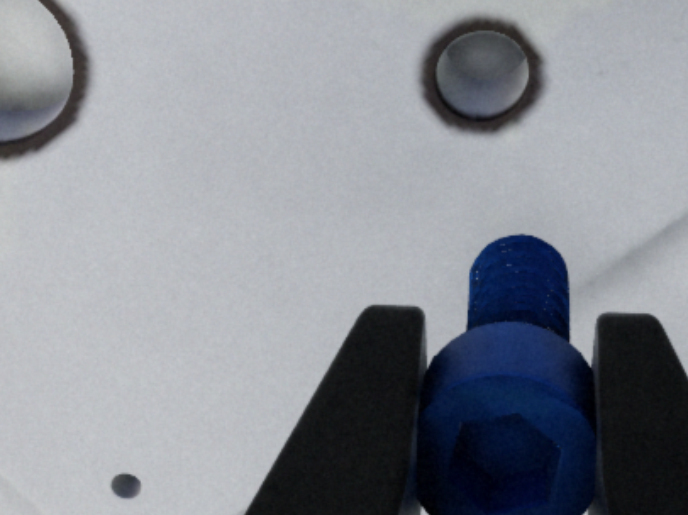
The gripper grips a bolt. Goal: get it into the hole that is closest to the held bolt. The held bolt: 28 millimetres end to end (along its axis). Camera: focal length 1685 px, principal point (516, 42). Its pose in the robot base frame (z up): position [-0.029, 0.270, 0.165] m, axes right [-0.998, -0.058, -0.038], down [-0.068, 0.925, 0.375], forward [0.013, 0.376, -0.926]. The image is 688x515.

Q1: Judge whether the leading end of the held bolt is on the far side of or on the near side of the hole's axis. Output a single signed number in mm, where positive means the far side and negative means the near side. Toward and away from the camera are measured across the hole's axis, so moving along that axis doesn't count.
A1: 2.4

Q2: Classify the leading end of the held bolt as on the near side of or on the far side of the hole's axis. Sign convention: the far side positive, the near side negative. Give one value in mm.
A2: 2.4

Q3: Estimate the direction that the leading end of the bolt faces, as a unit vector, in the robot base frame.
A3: [0.00, 0.10, -1.00]

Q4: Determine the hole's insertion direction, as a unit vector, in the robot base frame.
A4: [0.00, 0.00, -1.00]

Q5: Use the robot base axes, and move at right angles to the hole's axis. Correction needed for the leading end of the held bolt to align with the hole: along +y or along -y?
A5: -y

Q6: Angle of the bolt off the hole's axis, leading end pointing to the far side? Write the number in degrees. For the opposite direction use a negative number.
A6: 5

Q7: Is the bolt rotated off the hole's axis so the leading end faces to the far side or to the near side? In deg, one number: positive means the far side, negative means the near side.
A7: 5

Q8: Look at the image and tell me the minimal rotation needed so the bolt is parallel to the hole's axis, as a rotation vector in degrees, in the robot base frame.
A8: [-5, 0, 0]

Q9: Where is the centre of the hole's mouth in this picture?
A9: (481, 76)

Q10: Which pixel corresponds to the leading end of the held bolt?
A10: (519, 277)

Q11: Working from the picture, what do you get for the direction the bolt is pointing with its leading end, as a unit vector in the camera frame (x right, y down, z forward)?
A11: [0.03, -0.29, 0.96]

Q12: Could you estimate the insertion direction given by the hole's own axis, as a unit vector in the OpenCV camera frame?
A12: [0.04, -0.37, 0.93]

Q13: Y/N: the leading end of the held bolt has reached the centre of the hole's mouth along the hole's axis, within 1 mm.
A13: No

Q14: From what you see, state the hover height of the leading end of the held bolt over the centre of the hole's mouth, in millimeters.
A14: 33.4 mm

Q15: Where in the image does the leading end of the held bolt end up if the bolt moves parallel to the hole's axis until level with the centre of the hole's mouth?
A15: (532, 104)
